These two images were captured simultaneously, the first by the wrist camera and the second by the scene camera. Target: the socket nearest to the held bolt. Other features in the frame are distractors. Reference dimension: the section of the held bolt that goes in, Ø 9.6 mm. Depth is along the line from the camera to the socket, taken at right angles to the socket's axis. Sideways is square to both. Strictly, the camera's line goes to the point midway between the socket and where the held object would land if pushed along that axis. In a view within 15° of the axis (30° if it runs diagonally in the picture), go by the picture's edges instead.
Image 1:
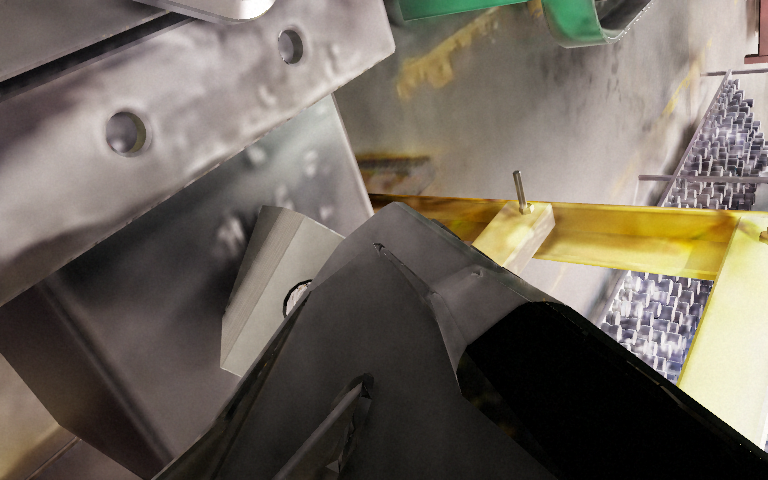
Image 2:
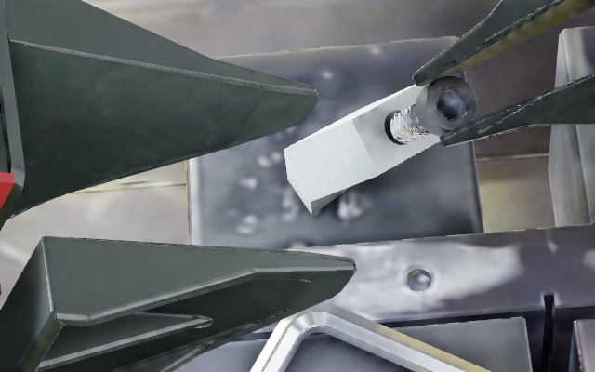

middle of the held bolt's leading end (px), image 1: (311, 309)
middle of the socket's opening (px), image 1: (312, 308)
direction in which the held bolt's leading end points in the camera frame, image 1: [-0.40, 0.10, 0.91]
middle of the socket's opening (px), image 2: (399, 127)
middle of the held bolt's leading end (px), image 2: (404, 127)
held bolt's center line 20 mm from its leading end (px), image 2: (424, 117)
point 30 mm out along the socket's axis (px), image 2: (452, 105)
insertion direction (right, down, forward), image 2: [-0.46, 0.19, 0.87]
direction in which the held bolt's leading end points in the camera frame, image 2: [-0.25, 0.12, 0.96]
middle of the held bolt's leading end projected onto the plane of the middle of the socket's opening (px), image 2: (400, 129)
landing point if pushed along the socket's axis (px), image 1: (309, 306)
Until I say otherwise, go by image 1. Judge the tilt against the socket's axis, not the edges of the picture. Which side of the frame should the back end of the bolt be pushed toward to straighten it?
Left
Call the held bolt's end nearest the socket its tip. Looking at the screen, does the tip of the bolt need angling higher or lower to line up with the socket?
Higher
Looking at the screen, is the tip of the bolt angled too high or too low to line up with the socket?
Too low
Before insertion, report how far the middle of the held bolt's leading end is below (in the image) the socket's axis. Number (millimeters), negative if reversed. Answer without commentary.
0
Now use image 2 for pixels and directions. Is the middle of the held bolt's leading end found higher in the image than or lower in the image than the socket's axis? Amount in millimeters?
1 mm lower
